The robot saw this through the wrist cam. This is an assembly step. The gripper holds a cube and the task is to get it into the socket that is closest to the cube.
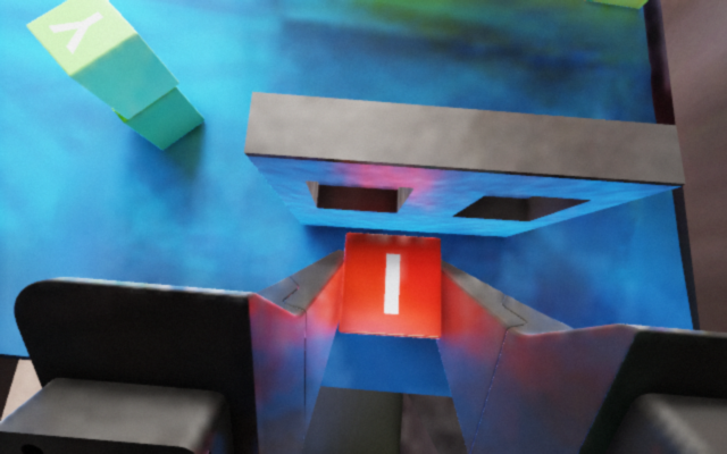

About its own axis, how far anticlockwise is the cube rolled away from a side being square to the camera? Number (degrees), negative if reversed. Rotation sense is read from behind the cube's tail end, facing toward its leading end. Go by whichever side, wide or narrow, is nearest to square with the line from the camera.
-5
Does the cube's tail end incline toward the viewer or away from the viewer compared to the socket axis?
toward
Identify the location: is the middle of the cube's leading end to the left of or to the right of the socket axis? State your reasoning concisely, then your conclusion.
Leading end at (389, 242), socket at (358, 199)
Gap along the axis ≈ 15.5 mm
Pushed straight in, it lands at (390, 201)
Its miss has a component of 32.1 px to the right
Scale that way ≈ 2.7 px/mm
Offset = 32.1 / 2.7 = 11.9 mm
Final answer: right
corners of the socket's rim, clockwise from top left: (305, 180), (414, 187), (396, 213), (316, 208)
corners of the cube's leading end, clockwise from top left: (345, 231), (441, 237), (421, 251), (349, 246)
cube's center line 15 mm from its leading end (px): (387, 285)
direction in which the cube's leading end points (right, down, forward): [0.06, -0.97, 0.23]
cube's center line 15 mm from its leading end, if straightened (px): (387, 285)
